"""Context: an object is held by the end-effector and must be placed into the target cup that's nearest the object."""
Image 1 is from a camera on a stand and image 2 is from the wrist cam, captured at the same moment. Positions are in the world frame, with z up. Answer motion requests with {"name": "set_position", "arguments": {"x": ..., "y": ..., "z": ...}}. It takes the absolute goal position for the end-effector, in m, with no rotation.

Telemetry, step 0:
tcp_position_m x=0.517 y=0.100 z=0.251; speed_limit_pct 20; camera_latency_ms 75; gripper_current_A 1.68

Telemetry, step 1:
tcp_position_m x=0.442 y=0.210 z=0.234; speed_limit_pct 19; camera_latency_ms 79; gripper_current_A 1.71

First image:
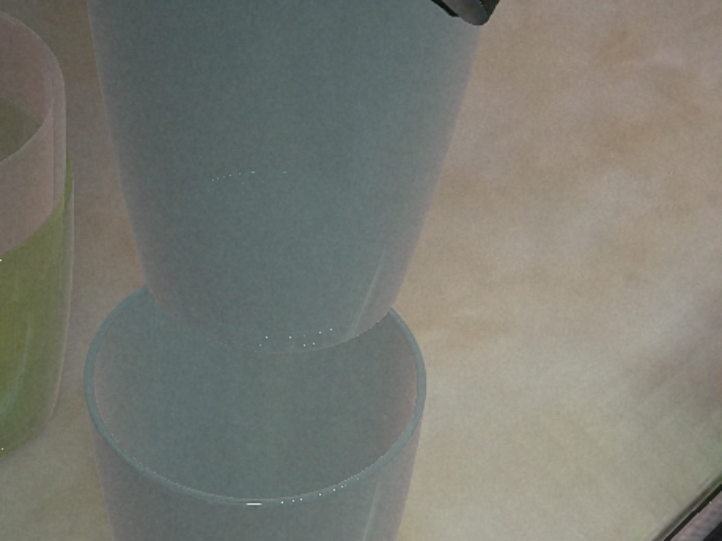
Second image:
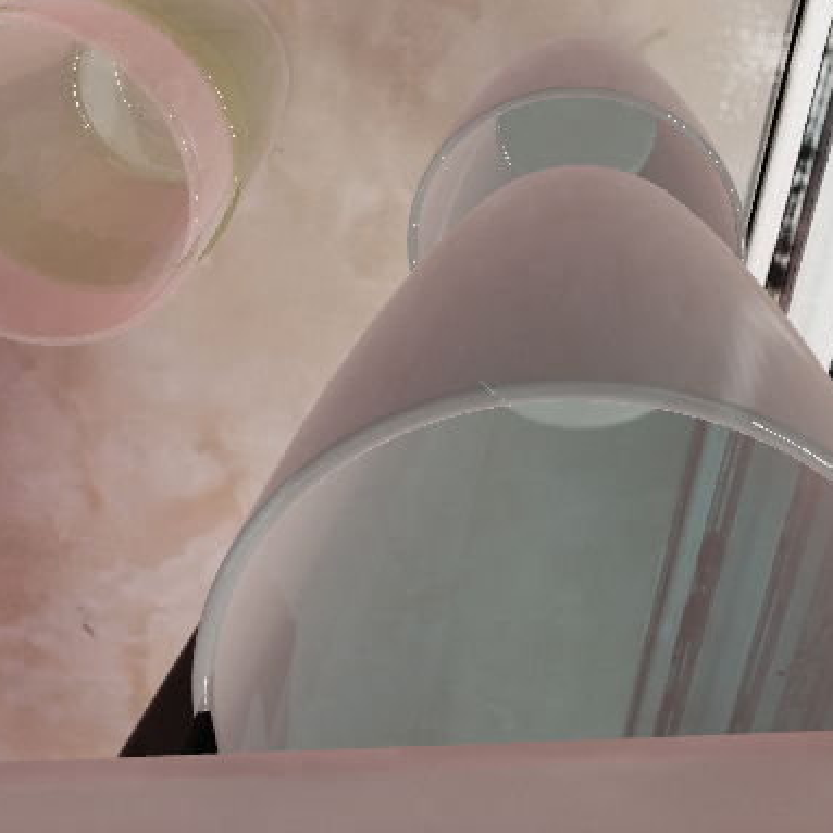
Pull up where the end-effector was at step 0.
x=0.517 y=0.100 z=0.251
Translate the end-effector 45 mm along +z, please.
{"name": "set_position", "arguments": {"x": 0.442, "y": 0.210, "z": 0.279}}
